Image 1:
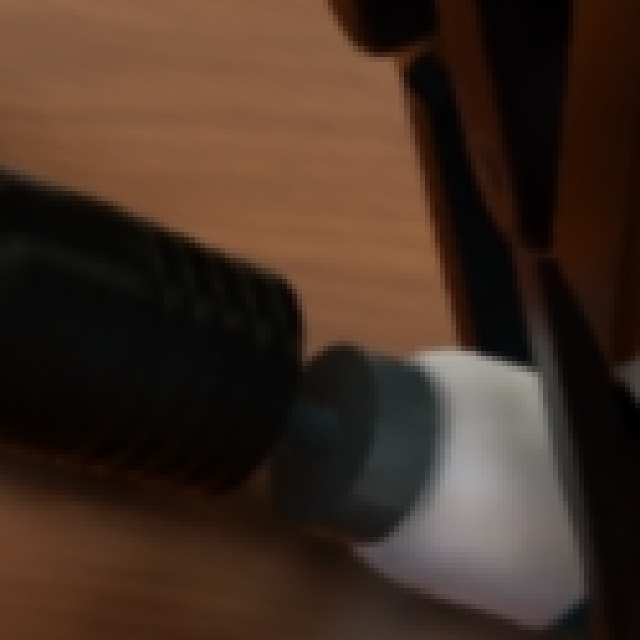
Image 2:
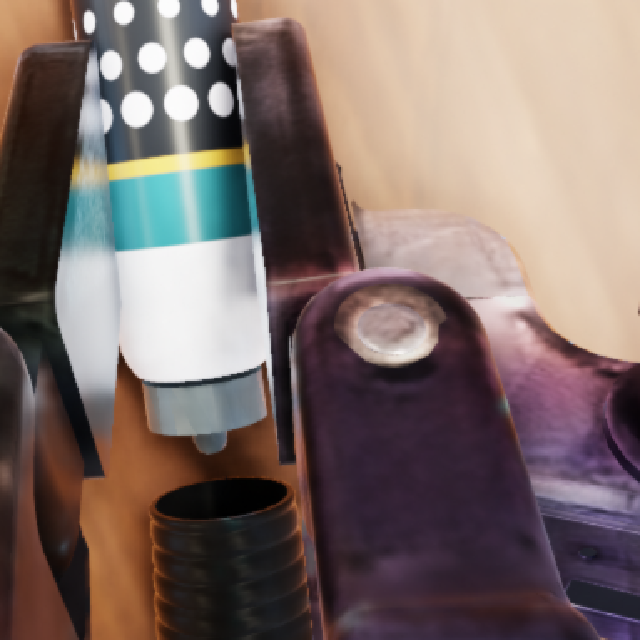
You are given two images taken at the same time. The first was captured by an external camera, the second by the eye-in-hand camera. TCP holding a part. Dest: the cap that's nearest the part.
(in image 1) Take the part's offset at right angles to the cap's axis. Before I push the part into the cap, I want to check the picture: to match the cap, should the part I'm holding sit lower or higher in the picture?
higher
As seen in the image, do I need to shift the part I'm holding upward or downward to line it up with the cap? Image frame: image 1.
upward
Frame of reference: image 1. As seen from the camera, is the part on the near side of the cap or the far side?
far
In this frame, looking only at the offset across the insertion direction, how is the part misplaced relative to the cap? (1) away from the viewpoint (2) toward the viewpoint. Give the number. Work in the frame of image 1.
1
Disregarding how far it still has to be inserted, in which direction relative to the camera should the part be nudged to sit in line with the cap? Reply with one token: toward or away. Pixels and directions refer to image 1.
toward
